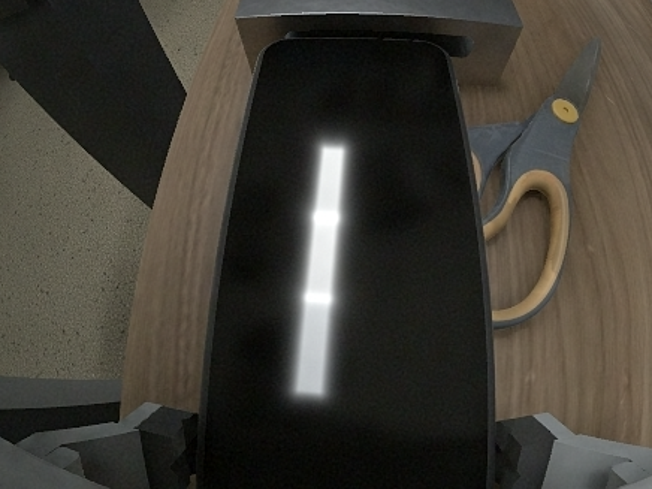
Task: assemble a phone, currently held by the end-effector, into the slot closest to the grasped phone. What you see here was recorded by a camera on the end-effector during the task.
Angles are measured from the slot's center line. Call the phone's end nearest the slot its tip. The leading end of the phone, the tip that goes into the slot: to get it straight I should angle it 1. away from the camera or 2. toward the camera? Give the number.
2

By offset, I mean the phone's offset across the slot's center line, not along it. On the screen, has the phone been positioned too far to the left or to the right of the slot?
It has been positioned too far to the left.

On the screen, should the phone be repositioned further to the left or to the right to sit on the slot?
It should be repositioned further to the right.

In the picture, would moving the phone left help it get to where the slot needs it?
No

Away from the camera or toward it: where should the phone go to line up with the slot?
Away from it

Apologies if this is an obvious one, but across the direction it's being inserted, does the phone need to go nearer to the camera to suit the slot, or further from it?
further
